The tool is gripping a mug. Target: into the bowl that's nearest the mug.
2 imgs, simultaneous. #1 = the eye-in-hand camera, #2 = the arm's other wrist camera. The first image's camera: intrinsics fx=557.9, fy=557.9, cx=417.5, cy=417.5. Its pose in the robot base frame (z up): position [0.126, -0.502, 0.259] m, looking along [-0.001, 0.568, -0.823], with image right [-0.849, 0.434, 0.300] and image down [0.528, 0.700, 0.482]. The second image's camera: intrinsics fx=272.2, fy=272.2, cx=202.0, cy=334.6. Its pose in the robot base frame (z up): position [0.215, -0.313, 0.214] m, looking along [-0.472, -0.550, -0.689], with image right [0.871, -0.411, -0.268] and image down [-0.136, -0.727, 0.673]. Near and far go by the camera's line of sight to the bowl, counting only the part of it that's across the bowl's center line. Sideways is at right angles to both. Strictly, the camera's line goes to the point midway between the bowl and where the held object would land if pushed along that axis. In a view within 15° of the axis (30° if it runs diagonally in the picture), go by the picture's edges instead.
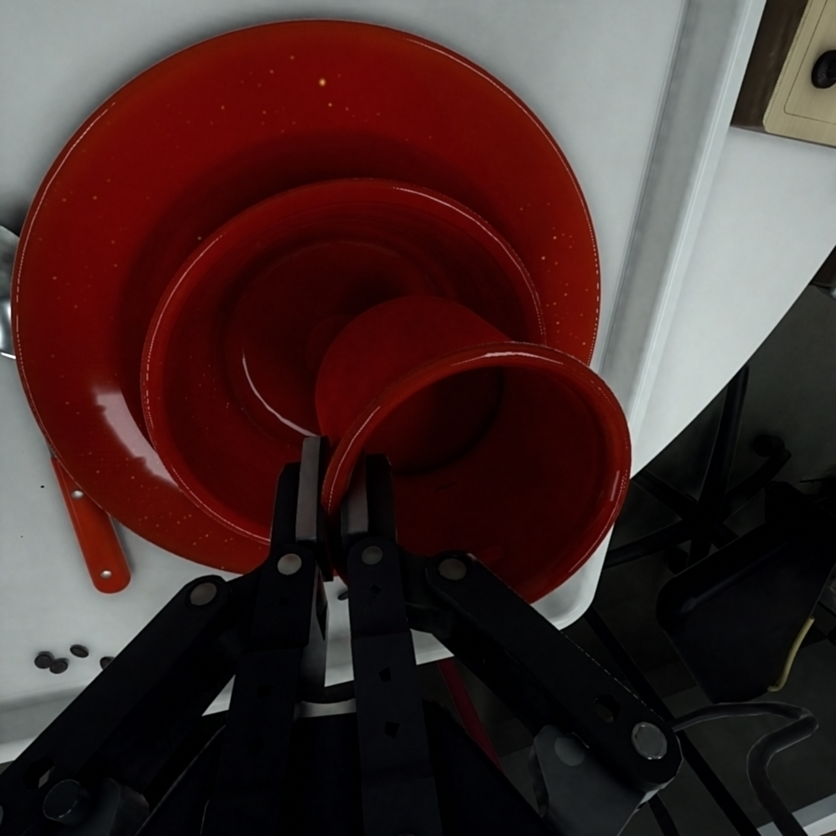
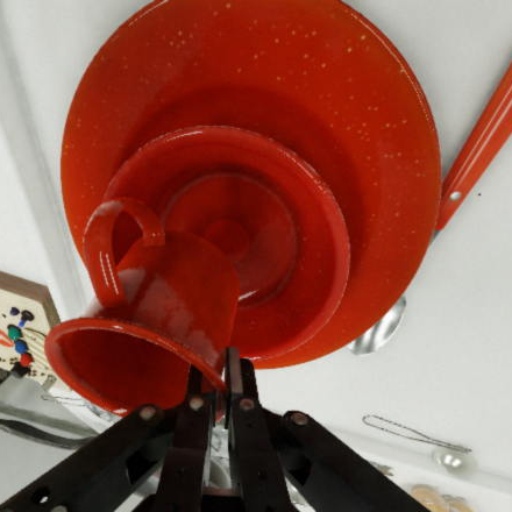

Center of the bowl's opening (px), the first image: (365, 397)
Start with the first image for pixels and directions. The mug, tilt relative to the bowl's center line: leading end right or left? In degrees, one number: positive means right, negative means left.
0
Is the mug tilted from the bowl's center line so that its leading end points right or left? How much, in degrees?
0°
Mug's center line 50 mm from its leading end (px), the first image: (451, 449)
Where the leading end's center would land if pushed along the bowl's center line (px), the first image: (408, 384)
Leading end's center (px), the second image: (182, 284)
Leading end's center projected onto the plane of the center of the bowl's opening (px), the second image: (184, 279)
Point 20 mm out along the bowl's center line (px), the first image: (376, 421)
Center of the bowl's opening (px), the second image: (211, 280)
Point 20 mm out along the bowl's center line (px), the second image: (203, 298)
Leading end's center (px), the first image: (413, 391)
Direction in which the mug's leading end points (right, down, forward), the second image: [0.23, -0.74, 0.64]
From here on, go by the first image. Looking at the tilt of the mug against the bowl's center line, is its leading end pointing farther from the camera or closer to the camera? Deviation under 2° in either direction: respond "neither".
Farther
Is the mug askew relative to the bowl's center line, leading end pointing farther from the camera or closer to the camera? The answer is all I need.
Farther
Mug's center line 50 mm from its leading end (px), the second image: (157, 339)
